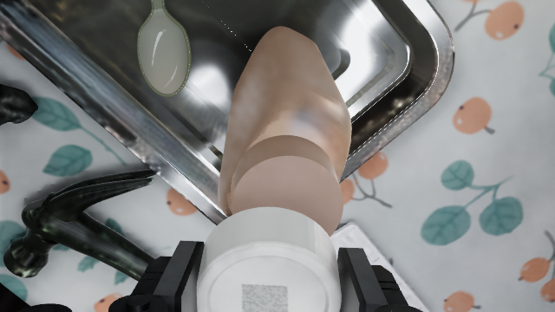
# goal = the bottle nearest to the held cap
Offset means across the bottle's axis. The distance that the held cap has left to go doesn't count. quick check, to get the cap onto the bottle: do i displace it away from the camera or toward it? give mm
toward the camera, 9.8 mm
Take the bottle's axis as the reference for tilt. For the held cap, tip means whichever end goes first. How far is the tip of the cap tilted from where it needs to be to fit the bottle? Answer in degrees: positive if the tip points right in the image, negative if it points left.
+2°
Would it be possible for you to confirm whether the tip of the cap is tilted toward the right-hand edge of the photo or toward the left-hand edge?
It is tilted toward the right-hand edge.
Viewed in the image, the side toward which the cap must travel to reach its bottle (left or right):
Right
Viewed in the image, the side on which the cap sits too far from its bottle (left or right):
Left
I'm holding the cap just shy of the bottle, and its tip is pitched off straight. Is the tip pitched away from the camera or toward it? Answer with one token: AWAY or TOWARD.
TOWARD
